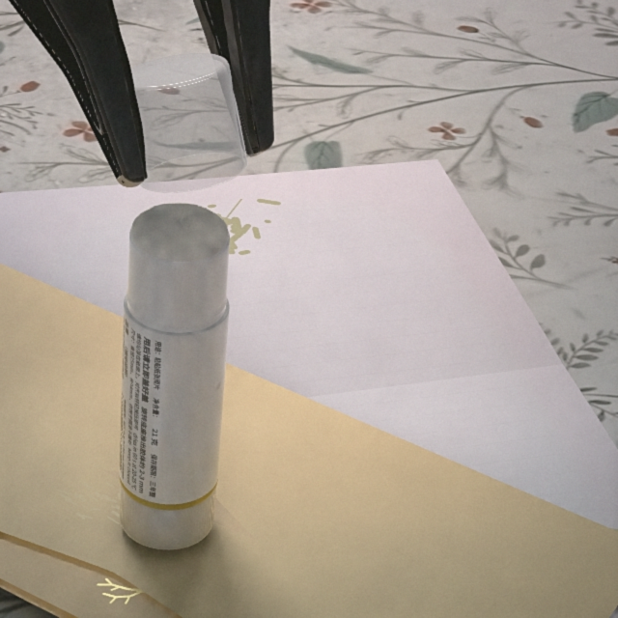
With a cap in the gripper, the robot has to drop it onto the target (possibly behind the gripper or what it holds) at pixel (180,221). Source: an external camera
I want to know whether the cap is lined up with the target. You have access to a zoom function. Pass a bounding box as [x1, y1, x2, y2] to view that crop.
[30, 0, 330, 300]
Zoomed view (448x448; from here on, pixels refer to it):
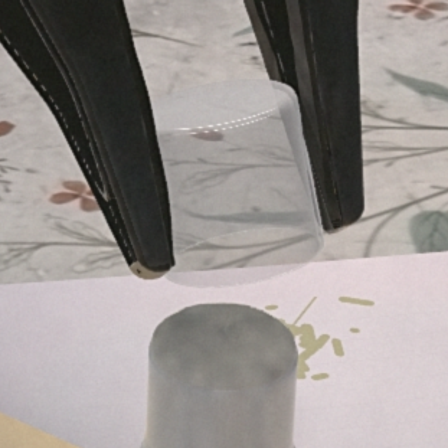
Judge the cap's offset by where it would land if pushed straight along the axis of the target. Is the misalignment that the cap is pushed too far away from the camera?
Yes
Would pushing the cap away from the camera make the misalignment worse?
Yes
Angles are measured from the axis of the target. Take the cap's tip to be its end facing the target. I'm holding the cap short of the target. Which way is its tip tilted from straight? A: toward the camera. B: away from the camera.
A
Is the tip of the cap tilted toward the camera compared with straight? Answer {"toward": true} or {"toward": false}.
{"toward": true}
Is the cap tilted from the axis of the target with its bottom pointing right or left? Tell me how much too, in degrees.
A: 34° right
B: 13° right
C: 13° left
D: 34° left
B
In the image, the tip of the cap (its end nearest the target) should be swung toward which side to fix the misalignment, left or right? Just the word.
left
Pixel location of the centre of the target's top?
[224, 330]
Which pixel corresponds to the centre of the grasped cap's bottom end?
[243, 257]
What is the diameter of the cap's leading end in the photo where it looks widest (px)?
165
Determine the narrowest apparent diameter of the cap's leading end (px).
53
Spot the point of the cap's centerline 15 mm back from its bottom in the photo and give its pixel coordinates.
[226, 167]
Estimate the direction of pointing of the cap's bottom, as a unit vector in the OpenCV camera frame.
[0.15, 0.91, 0.40]
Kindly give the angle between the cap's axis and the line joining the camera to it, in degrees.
71
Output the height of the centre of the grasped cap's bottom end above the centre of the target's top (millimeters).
7.9
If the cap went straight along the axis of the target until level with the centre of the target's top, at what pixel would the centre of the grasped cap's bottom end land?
[241, 299]
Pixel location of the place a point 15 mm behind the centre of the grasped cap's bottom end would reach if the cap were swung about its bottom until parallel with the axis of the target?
[247, 174]
